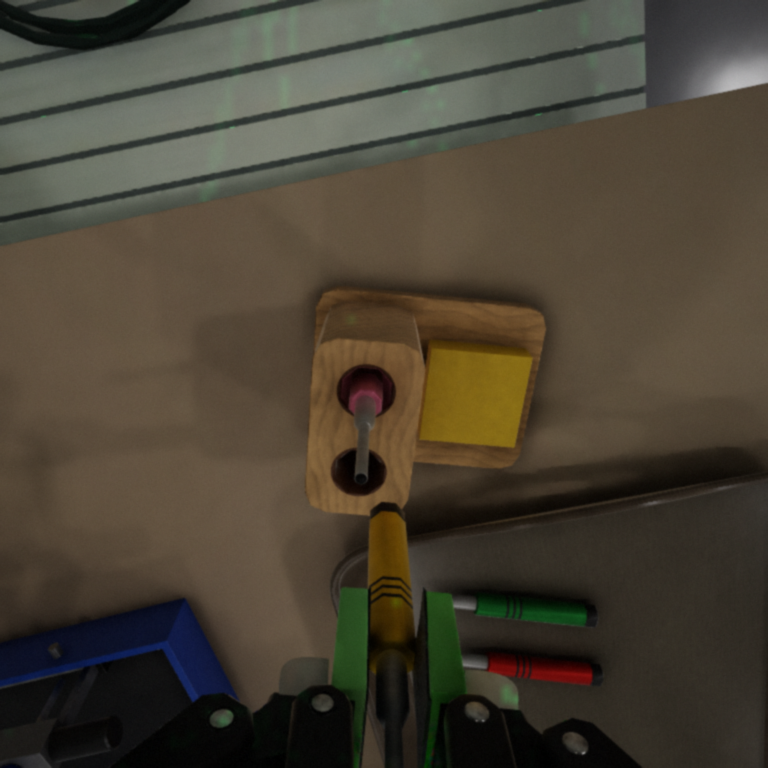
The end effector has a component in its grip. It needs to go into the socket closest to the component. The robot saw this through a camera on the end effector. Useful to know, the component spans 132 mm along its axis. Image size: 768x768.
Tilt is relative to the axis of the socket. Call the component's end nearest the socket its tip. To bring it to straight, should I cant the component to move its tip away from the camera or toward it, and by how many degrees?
Tip toward the camera, 5°
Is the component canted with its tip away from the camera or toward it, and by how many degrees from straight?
Tip away from the camera, 5°
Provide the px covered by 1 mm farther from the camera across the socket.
2.0
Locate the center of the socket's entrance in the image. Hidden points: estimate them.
(358, 472)
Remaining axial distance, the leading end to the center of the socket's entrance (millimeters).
33.4 mm
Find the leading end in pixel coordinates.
(386, 516)
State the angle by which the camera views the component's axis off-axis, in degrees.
30
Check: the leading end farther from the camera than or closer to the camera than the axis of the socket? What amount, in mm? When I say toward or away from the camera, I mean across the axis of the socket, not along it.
0.6 mm closer
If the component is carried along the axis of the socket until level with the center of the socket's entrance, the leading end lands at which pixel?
(386, 471)
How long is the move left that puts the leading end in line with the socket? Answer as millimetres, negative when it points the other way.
11.9
